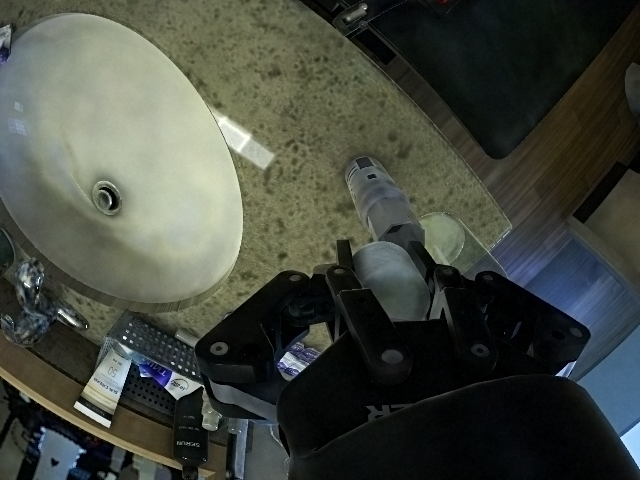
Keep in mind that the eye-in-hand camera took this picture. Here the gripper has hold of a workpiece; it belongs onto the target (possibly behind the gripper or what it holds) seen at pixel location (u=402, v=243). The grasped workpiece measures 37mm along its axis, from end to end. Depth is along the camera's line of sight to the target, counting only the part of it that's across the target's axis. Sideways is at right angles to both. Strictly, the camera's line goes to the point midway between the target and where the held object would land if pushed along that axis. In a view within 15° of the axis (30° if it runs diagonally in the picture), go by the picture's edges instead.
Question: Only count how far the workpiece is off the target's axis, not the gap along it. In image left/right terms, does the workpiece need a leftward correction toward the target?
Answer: No
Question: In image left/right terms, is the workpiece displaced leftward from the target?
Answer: Yes
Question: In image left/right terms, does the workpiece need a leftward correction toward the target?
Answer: No
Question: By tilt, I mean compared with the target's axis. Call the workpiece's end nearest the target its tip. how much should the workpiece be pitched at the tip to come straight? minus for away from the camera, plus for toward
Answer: +13°
